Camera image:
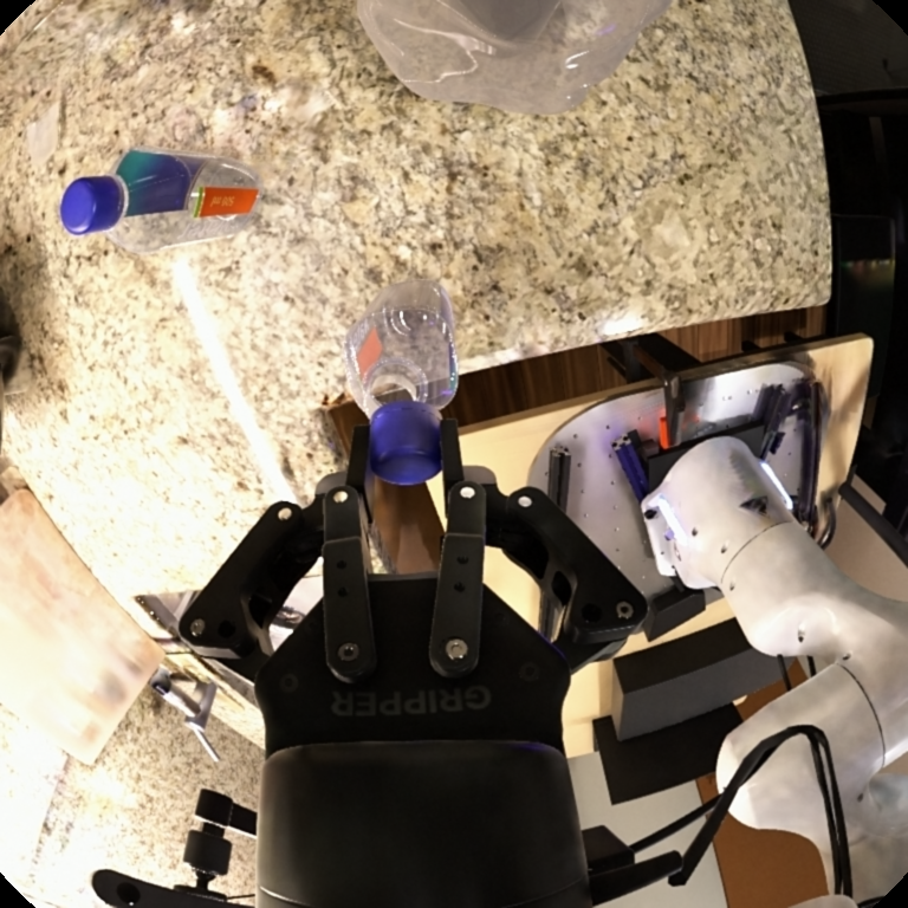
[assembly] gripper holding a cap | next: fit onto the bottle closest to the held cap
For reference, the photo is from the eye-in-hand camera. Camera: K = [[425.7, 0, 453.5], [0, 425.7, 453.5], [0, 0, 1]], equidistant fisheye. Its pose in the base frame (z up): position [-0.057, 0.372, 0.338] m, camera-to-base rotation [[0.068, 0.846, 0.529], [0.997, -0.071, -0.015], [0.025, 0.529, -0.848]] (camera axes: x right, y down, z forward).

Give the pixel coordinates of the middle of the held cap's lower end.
(406, 421)
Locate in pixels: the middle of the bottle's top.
(390, 404)
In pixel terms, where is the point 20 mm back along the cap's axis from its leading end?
(407, 463)
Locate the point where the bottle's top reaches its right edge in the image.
(417, 410)
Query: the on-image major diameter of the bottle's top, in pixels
55 px
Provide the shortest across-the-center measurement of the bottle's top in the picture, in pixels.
49 px
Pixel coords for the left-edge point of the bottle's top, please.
(363, 399)
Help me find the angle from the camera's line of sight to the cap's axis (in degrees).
56°
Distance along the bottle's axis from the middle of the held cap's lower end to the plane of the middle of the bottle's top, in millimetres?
15.6 mm
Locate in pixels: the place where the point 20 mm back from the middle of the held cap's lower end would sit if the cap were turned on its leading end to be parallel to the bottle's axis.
(402, 446)
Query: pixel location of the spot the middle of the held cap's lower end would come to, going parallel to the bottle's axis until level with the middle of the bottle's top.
(408, 405)
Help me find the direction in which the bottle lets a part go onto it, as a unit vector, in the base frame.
[0.00, 0.00, -1.00]
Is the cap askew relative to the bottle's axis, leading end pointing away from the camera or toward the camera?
Toward
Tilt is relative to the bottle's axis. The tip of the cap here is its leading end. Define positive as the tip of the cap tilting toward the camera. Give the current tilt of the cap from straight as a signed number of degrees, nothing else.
27
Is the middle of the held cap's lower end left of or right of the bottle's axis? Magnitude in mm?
Right, 8.2 mm
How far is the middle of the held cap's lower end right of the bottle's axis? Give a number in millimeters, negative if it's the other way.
8.2
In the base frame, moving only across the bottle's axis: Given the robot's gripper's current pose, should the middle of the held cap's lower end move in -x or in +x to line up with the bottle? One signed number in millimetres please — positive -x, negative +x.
1.2
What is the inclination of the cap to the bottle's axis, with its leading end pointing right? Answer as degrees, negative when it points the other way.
-10
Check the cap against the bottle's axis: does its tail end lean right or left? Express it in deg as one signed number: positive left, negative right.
-10
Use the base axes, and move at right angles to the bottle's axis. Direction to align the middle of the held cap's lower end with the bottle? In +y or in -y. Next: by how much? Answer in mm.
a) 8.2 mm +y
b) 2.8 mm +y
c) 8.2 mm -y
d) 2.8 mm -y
c
